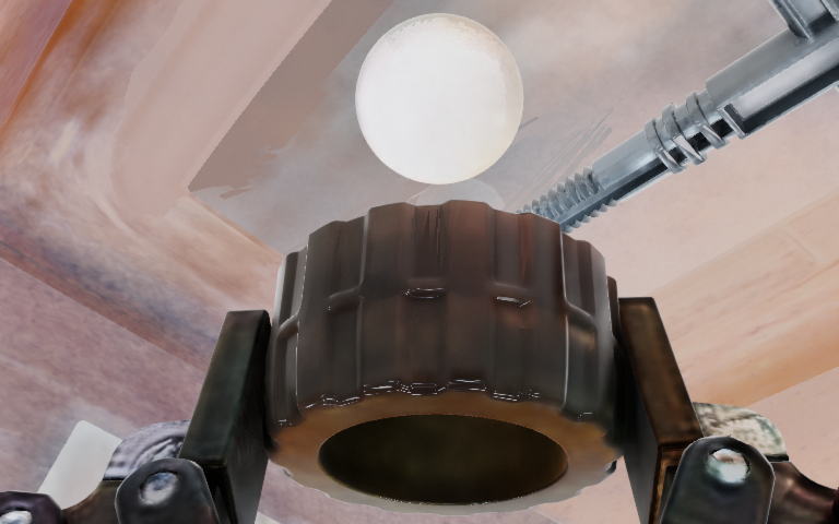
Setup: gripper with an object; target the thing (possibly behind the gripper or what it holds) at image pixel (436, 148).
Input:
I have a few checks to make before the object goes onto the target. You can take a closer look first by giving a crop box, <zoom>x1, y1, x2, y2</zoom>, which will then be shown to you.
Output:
<zoom>210, 54, 680, 524</zoom>
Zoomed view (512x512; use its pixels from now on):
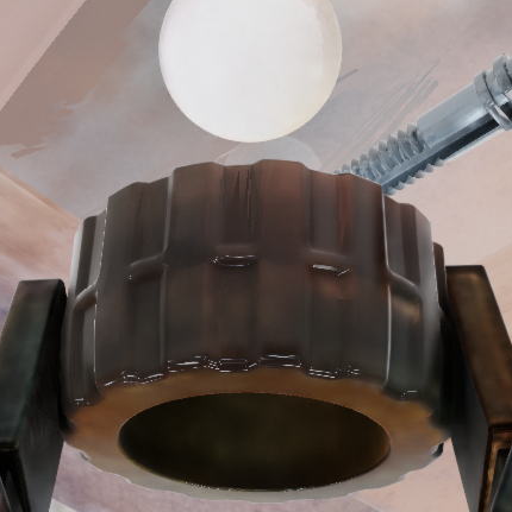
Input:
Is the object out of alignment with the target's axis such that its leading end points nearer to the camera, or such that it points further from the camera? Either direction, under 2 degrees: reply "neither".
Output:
Nearer
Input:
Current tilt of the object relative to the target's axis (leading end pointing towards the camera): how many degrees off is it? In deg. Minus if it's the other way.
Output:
14
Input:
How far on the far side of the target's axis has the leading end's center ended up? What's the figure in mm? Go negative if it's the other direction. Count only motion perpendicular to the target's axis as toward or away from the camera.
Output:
9.0
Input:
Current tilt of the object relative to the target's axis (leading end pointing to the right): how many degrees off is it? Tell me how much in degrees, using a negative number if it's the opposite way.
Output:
-2
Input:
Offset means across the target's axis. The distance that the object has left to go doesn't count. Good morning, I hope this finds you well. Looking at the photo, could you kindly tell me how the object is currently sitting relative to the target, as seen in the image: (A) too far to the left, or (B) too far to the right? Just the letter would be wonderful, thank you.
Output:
B
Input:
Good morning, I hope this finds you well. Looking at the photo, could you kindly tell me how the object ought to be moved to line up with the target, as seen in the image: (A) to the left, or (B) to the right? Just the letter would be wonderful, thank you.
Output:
A
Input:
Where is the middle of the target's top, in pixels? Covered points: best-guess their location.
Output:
[246, 103]
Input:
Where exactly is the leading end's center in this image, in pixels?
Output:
[256, 266]
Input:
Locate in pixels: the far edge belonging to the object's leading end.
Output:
[248, 347]
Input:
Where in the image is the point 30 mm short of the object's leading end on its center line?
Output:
[253, 437]
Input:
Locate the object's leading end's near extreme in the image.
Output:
[267, 153]
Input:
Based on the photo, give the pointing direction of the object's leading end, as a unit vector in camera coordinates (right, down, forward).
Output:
[0.03, -0.83, 0.55]
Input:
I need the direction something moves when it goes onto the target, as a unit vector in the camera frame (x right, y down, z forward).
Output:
[0.06, -0.68, 0.73]
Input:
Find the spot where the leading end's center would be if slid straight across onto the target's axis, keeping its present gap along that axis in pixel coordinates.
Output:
[237, 225]
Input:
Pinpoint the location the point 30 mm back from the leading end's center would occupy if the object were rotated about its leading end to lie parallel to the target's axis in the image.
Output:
[249, 413]
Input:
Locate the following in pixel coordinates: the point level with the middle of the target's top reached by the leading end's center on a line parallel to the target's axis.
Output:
[263, 142]
